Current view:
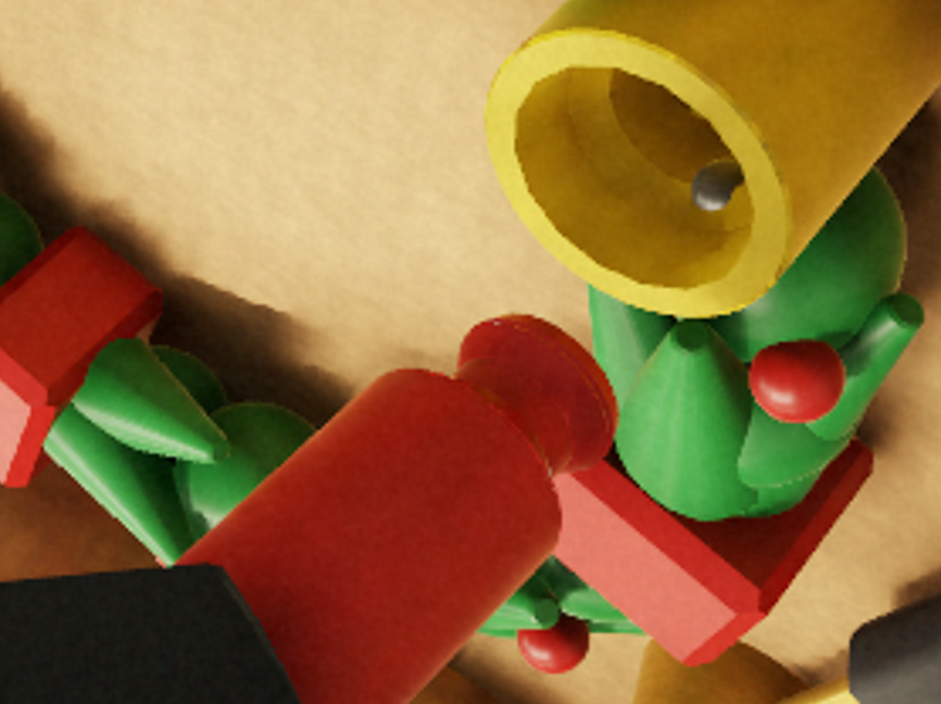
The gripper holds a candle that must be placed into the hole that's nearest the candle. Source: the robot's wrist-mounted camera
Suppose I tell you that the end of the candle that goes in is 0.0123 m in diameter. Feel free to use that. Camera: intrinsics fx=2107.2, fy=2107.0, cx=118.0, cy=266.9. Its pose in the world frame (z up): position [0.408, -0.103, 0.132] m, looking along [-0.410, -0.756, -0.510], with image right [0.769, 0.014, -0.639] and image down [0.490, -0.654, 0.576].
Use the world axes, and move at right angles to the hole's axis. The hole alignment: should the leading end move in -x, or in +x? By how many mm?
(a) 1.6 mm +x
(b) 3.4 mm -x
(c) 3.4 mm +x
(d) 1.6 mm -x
b
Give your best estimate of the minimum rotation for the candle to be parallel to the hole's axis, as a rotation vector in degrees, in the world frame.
[-1, 4, 0]
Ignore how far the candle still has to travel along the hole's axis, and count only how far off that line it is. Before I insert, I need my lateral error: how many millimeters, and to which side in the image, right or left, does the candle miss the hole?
5.1 mm, right
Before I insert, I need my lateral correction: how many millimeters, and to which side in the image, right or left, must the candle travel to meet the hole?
5.1 mm, left
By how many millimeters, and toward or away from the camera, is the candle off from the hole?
5.0 mm away from the camera.
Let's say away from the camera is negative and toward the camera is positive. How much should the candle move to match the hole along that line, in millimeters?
+5.0 mm
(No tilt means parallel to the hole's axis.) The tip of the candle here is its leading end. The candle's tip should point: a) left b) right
a
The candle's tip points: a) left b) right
b
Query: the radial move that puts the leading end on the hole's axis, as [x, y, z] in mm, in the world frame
[-3.4, 6.3, 0.0]
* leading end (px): x=551, y=379
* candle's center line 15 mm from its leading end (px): x=413, y=513
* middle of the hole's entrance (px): x=629, y=179
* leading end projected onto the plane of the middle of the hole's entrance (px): x=653, y=263
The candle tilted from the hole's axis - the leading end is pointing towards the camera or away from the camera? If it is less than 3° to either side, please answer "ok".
ok
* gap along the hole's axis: 13.6 mm
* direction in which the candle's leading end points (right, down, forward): [0.69, -0.55, 0.47]
